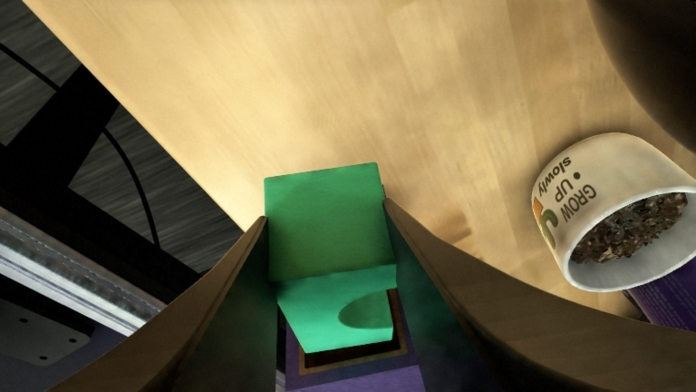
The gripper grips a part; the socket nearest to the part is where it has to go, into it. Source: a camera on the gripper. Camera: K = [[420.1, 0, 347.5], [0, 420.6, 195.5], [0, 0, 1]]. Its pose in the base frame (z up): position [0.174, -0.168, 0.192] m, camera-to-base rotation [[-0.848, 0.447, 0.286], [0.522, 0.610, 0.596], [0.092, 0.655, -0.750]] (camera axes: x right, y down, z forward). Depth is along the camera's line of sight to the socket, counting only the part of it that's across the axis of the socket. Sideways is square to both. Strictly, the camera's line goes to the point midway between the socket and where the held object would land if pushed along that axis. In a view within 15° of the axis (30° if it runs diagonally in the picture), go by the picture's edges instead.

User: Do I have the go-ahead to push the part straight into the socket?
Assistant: Not yet. Swing the part's tail end 4.7° left and 16.2° to the far side, pivoting on its leading end. Then guide it straight in.
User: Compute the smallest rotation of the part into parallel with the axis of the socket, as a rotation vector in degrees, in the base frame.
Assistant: [14, -4, 9]
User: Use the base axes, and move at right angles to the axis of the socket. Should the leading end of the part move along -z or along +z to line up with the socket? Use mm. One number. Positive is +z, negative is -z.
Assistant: -0.2
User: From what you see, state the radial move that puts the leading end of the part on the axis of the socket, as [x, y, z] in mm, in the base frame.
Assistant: [0.3, -0.1, -0.2]
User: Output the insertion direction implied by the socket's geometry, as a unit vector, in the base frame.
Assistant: [0.31, 0.95, 0.00]
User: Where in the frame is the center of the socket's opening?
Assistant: [347, 316]
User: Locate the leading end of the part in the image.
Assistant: [343, 305]
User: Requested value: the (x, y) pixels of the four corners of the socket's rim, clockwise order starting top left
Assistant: [303, 289], [385, 271], [400, 349], [304, 369]
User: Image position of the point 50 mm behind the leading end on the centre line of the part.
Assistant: [333, 254]
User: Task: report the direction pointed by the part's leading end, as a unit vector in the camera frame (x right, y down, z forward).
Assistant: [0.06, 0.56, 0.82]
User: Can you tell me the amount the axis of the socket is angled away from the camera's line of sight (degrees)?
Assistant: 34.2°
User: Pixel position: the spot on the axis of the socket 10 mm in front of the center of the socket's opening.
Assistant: [342, 304]
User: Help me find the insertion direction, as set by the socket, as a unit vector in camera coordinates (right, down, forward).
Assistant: [0.24, 0.72, 0.66]
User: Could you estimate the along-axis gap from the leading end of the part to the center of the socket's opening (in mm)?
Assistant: 9.5 mm
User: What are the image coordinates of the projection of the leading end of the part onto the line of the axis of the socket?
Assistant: [342, 305]
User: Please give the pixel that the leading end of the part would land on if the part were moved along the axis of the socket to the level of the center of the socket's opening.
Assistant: [348, 316]
